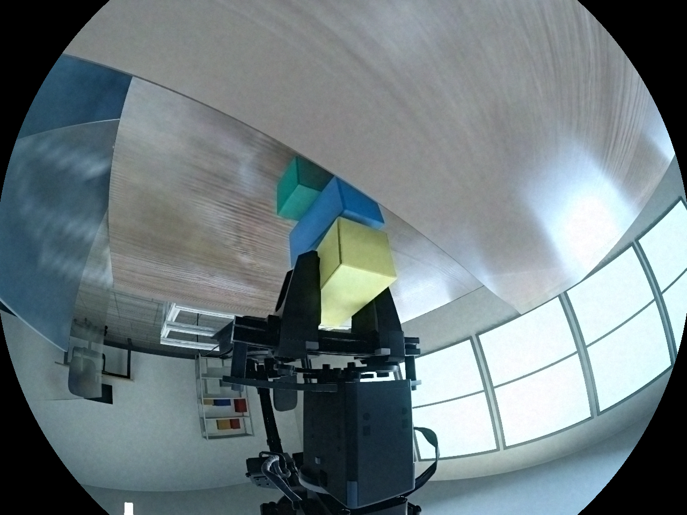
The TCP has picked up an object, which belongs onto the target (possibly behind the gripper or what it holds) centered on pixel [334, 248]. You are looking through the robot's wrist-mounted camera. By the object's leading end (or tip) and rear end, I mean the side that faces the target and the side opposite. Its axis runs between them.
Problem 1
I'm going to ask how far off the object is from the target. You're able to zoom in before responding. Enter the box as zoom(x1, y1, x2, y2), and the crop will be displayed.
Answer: zoom(270, 210, 420, 360)
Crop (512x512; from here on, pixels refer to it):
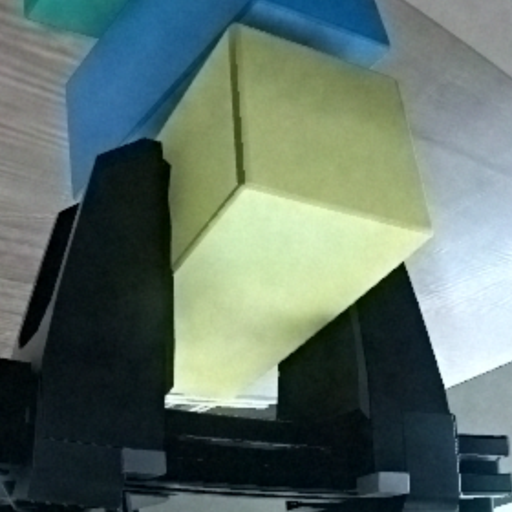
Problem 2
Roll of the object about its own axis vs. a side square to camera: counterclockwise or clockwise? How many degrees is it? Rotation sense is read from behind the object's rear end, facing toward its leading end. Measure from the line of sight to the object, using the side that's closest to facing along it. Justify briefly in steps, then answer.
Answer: Across its leading end, its midline runs from x=146, y=148 to x=298, y=188
Square to the camera, that would run from x=141, y=173 to x=309, y=164
So it's rolled about 28° clockwise
Answer: 28 deg clockwise
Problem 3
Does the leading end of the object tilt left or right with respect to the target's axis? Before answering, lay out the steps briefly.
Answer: Leading end at x=225, y=169
20 mm back along its center line: x=230, y=273
If it were straight, that would be at x=247, y=279
The difference has a component of 15.4 px left
At about 6.51 px/mm, that's 15.4 / 6.51 = 2.4 mm
Its rear end leans asin(2.4 / 20) = 7° that way, so its leading end points right
Answer: Right
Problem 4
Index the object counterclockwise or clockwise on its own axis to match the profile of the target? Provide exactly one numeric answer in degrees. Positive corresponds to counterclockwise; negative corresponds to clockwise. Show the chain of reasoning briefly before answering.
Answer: Across its leading end, its midline runs from x=146, y=148 to x=298, y=188
Matched to the target, that would run from x=151, y=141 to x=292, y=194
So it's rolled about 8° counterclockwise
Answer: -8
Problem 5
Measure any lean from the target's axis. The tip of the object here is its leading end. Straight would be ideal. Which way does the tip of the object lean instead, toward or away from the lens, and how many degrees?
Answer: Away from the lens, 8°
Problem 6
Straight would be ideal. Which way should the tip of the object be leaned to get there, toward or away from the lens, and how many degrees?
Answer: Toward the lens, 8°
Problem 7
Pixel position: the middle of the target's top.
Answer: x=219, y=131
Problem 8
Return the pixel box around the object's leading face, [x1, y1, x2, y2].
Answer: [87, 16, 400, 272]
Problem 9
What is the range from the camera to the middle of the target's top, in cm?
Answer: 14.0 cm
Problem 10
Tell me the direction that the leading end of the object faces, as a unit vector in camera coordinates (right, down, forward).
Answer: [-0.06, -0.79, 0.62]
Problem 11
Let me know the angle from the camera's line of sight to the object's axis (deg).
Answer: 52
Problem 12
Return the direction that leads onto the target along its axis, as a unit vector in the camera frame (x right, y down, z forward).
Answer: [-0.19, -0.85, 0.50]
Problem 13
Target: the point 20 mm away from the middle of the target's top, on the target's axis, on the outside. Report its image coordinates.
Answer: x=241, y=235
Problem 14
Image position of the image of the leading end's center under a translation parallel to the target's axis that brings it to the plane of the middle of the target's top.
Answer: x=217, y=130
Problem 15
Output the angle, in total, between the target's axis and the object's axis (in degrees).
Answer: 11
